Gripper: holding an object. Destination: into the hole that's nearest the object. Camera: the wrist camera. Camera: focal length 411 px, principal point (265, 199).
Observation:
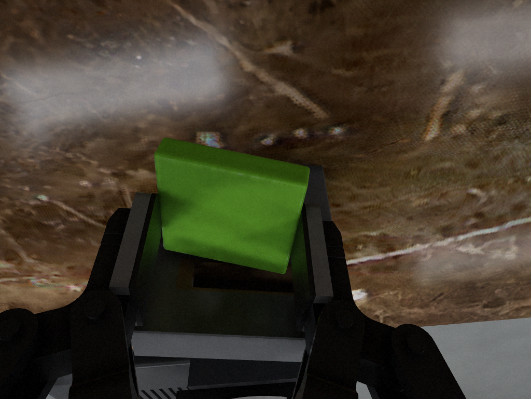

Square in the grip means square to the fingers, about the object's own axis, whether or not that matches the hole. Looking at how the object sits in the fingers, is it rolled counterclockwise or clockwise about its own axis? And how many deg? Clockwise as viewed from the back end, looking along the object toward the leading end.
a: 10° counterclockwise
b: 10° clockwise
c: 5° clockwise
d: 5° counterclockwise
b

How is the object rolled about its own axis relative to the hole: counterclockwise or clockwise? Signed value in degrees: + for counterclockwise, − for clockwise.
-10

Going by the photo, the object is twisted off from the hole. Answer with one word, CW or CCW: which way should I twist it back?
CCW

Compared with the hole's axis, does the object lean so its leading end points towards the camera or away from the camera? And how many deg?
away, 1°

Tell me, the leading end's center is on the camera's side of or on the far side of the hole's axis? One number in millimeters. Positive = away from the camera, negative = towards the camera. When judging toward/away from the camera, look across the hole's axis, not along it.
4.5

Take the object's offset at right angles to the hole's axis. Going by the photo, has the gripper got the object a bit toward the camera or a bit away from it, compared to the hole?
A bit away from the camera, 4.5 mm.

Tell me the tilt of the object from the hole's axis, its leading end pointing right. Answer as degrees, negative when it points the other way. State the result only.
0
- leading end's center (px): (226, 253)
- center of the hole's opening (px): (256, 277)
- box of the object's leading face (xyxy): [162, 231, 288, 275]
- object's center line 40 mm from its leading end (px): (232, 179)
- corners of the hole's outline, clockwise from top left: (194, 261), (316, 269), (319, 294), (190, 287)
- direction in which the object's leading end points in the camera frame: [-0.12, 0.69, 0.72]
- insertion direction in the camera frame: [-0.13, 0.69, 0.71]
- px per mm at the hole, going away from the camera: 2.1
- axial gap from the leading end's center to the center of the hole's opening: 7.4 mm
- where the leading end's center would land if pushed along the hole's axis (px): (225, 263)
